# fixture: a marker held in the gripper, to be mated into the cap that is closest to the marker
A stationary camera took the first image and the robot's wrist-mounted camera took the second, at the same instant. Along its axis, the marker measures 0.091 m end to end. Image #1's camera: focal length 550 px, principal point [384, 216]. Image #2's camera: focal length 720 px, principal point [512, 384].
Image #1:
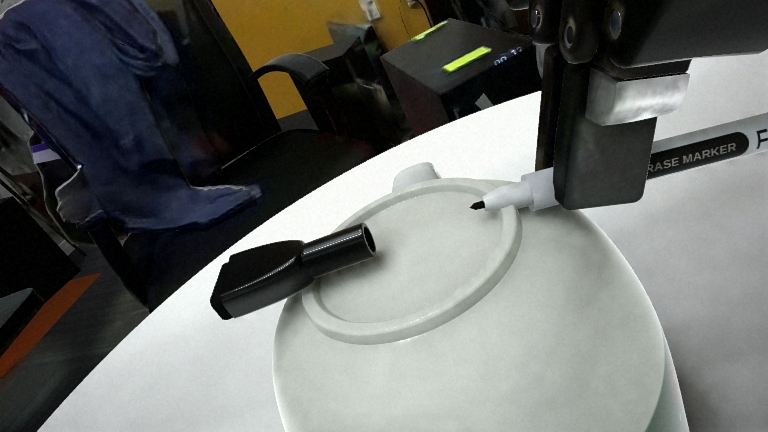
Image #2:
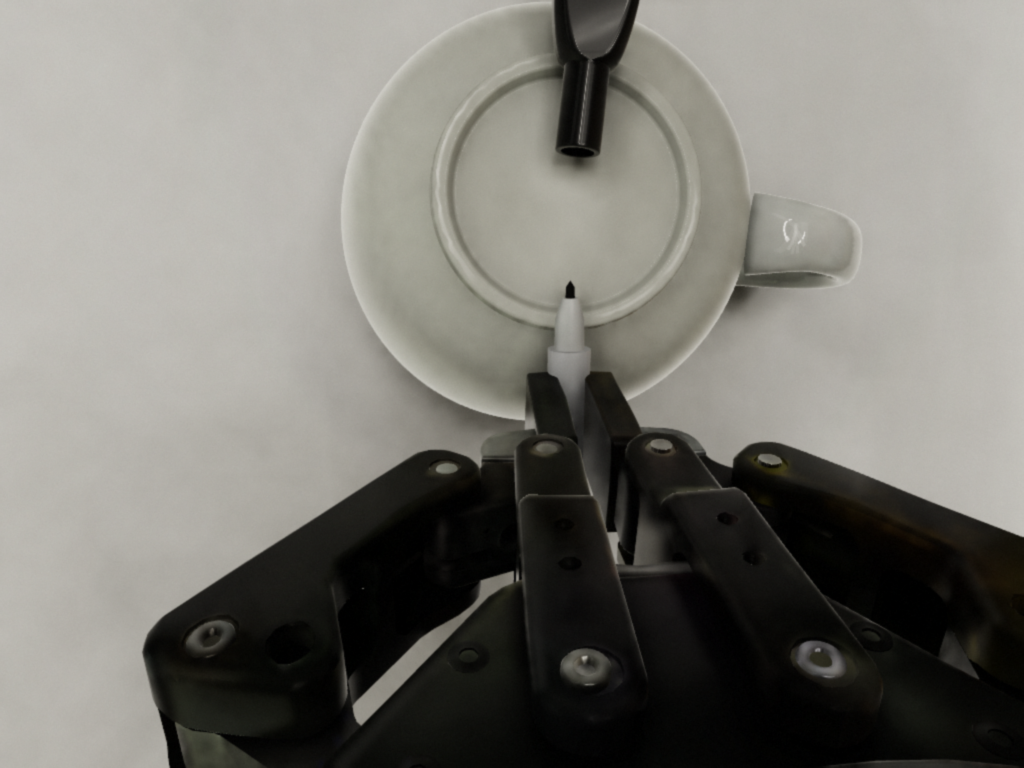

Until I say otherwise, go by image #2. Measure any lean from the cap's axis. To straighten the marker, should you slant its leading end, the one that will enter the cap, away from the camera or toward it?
away
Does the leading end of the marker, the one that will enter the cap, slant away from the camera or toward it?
toward
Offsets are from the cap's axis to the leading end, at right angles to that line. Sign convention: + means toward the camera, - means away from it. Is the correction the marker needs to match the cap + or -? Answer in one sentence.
The correction is +.
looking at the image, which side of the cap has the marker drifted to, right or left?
right
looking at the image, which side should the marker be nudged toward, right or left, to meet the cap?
left
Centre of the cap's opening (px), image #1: [369, 239]
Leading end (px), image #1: [469, 207]
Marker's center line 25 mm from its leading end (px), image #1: [559, 184]
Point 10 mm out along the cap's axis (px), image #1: [403, 227]
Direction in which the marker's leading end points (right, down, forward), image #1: [-0.97, 0.25, 0.00]
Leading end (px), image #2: [570, 280]
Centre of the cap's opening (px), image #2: [577, 152]
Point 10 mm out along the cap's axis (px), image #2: [572, 197]
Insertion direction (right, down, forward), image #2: [0.11, -0.99, -0.06]
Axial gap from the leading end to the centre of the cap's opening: 28.1 mm
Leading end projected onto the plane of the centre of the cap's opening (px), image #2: [584, 156]
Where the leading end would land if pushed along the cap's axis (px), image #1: [373, 242]
